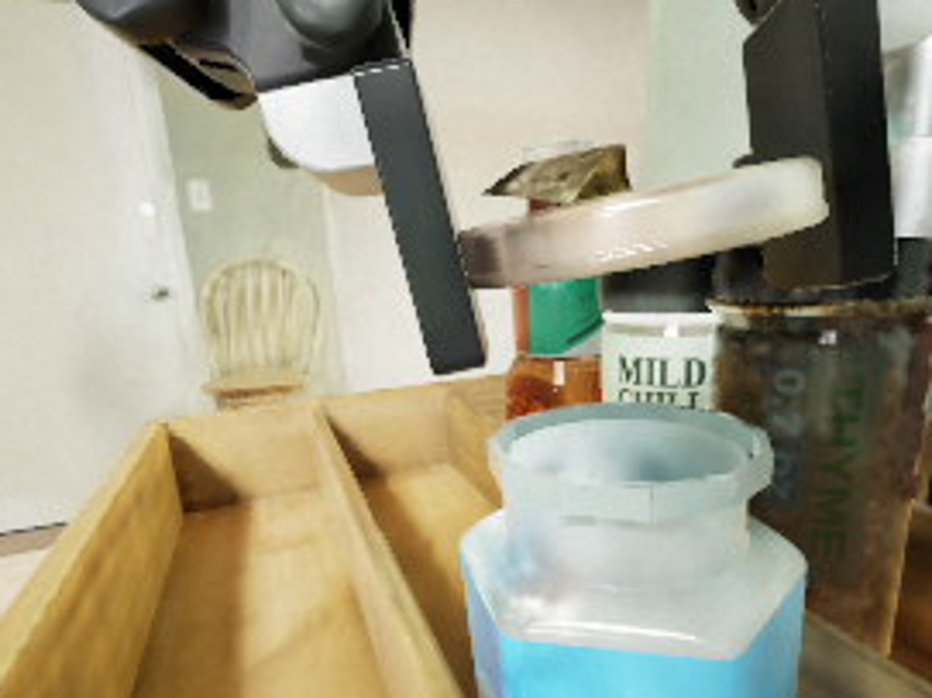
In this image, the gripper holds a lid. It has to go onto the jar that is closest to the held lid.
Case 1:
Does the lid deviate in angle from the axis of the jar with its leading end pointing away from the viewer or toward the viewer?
Away
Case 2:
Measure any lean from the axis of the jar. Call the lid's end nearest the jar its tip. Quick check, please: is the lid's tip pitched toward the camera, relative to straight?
No
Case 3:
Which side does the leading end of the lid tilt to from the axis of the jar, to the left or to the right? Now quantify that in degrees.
Right, 8°
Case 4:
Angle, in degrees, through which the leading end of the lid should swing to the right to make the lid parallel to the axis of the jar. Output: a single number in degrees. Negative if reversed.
-8
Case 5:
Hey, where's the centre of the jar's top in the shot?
(624, 435)
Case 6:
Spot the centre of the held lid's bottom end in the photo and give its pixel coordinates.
(628, 251)
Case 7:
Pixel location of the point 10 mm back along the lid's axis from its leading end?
(618, 177)
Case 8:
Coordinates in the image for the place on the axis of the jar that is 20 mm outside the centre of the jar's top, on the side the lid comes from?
(625, 304)
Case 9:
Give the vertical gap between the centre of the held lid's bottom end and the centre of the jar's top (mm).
27.4 mm
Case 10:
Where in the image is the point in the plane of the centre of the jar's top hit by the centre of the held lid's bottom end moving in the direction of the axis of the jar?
(627, 435)
